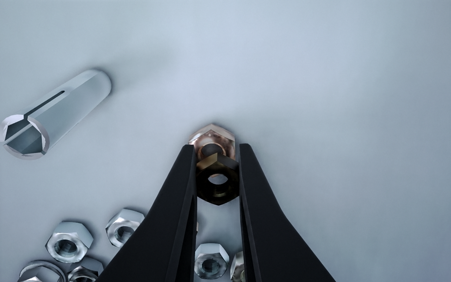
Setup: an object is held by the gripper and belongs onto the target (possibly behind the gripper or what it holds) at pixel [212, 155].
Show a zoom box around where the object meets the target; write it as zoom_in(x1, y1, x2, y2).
zoom_in(150, 120, 280, 250)
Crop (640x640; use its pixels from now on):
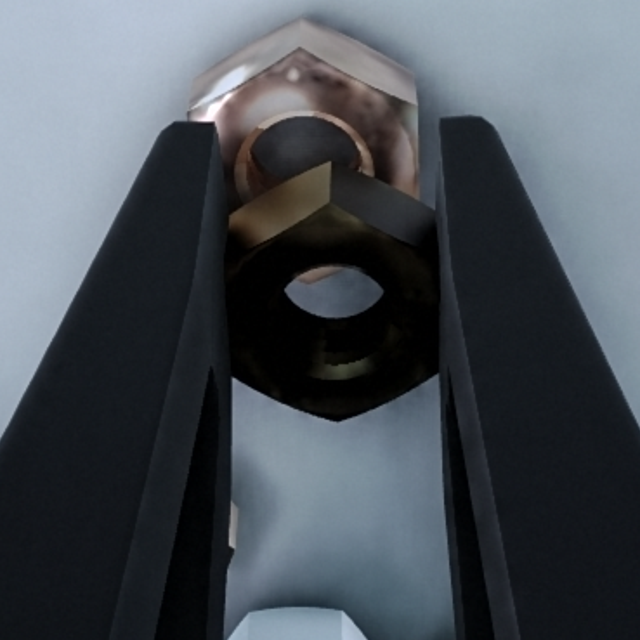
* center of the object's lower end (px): (334, 265)
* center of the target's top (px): (304, 174)
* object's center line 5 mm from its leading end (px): (333, 304)
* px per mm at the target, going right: 14.5
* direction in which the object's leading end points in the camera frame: [-0.01, -0.43, 0.90]
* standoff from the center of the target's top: 2.6 mm
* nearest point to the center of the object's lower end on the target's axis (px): (304, 191)
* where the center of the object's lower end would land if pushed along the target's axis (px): (334, 247)

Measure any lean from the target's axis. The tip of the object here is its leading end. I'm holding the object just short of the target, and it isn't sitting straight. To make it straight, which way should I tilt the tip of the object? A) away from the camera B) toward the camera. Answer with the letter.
A

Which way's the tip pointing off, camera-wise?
Toward the camera.

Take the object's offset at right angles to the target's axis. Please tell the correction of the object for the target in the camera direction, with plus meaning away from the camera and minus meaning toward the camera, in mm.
-5.6 mm

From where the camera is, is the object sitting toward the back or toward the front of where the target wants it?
back
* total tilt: 3°
